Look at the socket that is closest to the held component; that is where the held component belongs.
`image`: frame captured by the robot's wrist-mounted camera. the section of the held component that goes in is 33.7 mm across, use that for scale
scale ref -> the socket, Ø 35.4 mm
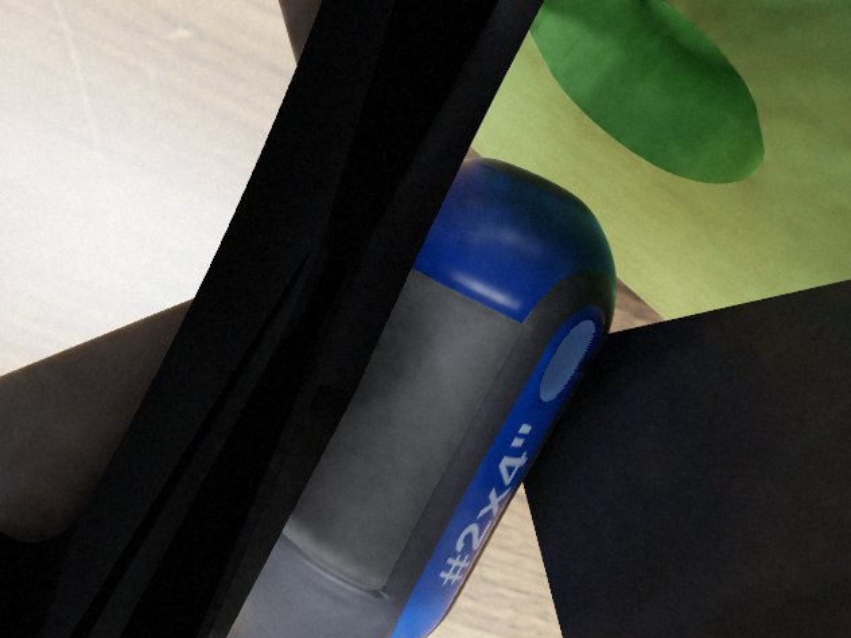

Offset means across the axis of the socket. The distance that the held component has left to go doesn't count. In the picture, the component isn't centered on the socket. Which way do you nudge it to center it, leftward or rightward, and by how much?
Rightward, 1.4 mm

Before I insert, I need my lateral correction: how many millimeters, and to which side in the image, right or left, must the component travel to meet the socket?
1.4 mm, right

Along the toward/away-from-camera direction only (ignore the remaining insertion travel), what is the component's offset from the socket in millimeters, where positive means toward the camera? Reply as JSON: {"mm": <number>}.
{"mm": -2.2}

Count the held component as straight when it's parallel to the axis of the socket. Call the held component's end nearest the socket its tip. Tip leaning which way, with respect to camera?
Toward the camera.

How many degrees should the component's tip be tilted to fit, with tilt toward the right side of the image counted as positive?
14°
